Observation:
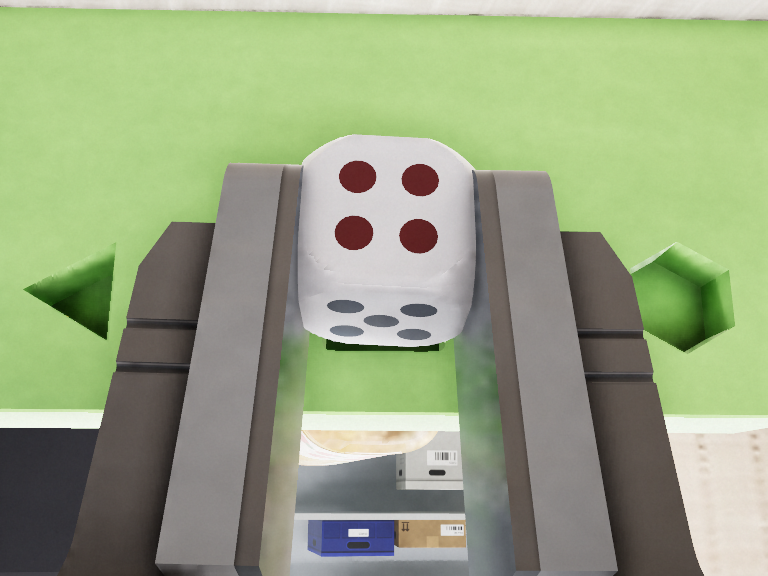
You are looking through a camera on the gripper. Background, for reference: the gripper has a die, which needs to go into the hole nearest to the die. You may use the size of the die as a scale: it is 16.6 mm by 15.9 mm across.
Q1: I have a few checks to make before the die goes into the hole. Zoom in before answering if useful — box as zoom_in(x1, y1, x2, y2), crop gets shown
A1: zoom_in(230, 140, 630, 540)
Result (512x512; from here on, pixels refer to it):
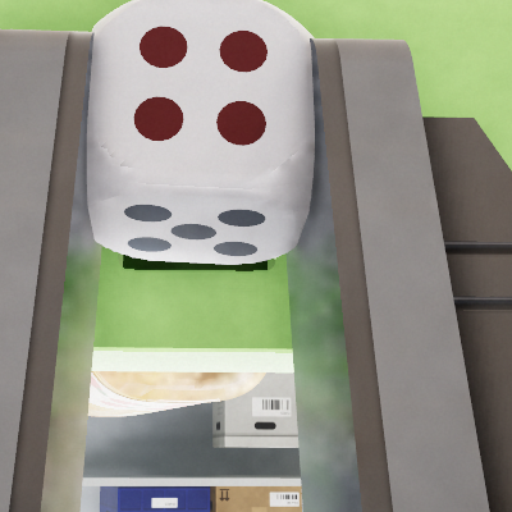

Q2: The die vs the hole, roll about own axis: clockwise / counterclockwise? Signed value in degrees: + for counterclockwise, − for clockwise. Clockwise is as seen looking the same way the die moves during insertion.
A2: -2

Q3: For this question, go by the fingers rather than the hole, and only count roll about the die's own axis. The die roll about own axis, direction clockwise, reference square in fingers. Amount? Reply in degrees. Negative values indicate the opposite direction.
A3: 2

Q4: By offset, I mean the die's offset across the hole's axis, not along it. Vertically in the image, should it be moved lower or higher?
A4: Higher

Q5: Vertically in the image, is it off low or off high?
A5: Low

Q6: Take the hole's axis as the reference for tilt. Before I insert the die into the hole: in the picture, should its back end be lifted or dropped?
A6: Dropped

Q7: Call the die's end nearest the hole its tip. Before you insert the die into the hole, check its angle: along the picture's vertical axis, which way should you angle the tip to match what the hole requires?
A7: Up

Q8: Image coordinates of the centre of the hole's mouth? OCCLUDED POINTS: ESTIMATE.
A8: (197, 196)

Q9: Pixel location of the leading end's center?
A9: (195, 178)

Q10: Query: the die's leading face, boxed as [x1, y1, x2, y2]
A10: [95, 94, 292, 268]

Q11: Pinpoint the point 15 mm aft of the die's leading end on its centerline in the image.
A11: (201, 95)

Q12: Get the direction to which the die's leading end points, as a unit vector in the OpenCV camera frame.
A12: [-0.03, 0.38, 0.92]

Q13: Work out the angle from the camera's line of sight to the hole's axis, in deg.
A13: 14 degrees

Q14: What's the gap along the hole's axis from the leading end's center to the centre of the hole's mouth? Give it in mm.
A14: Unclear from nearly end-on: about 21 to 33 mm. A look from the side would help.

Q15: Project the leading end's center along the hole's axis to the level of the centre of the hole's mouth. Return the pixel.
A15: (190, 238)
